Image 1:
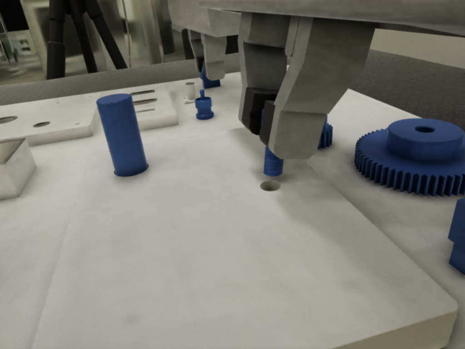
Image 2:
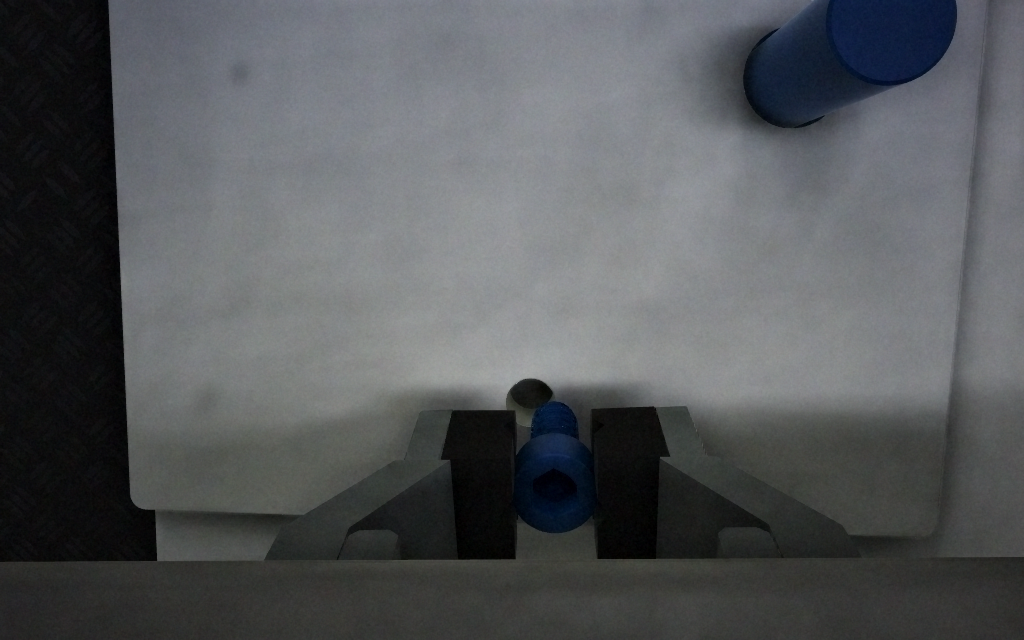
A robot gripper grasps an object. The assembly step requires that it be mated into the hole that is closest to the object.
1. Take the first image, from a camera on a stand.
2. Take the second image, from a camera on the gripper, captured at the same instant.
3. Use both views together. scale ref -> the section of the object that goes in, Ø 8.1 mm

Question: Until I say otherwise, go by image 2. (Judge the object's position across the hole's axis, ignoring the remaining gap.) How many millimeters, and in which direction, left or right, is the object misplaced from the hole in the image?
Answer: 4 mm, right
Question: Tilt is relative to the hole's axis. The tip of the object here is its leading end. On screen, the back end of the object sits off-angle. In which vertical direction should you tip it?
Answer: Up
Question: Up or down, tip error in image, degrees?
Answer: Up 6°
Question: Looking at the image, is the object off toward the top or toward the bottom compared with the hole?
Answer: It's off toward the bottom of the image.
